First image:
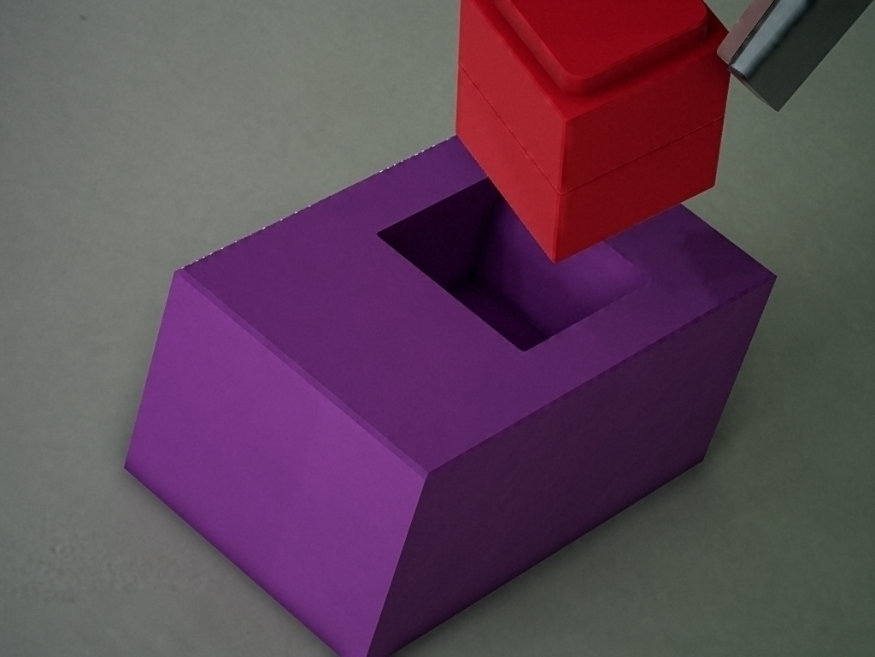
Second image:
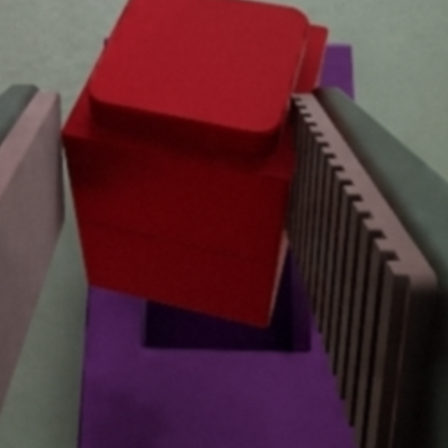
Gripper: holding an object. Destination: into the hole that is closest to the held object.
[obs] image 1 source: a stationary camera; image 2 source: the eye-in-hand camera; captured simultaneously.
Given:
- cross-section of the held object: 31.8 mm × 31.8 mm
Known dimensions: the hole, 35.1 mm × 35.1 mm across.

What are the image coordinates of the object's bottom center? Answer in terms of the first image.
(584, 158)

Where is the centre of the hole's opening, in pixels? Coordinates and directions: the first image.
(515, 257)

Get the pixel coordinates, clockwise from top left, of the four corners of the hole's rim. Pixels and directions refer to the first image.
(374, 233), (507, 167), (653, 280), (523, 352)

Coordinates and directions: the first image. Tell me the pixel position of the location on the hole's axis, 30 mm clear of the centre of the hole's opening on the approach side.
(560, 121)

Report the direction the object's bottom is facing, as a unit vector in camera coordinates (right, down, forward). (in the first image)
[-0.02, 0.56, 0.83]

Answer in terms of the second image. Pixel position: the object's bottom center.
(199, 232)

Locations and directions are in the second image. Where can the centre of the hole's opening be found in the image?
(225, 266)

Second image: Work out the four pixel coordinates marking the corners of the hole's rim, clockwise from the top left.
(146, 185), (306, 189), (311, 352), (139, 347)

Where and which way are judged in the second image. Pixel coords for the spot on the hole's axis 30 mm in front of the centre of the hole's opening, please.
(235, 226)

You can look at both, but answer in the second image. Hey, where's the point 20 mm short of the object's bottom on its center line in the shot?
(200, 160)

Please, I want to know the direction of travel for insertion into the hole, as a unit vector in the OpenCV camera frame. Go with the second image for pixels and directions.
[0.00, 0.34, 0.94]

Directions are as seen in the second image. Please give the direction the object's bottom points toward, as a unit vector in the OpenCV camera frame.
[0.01, 0.64, 0.77]

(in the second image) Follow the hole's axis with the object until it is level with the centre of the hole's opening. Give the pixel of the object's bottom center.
(195, 266)

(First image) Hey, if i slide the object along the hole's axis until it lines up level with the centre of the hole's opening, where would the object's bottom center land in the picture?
(543, 277)

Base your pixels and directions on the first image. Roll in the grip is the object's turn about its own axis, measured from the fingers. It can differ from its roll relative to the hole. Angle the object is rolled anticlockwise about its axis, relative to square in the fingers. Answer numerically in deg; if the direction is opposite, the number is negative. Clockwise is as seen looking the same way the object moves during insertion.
-16

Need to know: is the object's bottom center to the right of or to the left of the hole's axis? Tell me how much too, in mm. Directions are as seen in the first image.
Right, 5.7 mm

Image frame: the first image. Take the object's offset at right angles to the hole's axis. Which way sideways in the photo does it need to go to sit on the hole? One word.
left

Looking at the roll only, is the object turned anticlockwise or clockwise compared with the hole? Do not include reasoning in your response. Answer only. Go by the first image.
Clockwise

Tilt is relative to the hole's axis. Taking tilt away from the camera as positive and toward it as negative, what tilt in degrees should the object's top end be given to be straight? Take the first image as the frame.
+18°

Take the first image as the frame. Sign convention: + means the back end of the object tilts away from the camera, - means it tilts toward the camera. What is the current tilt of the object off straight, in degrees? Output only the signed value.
-18

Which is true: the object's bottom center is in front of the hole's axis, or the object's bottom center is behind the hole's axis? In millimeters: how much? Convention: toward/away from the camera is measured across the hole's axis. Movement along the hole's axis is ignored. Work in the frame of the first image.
In front, 2.9 mm

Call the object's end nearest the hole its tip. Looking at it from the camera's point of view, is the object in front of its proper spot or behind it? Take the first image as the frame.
front

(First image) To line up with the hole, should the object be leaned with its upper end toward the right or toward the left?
Its upper end should be leaned toward the right.
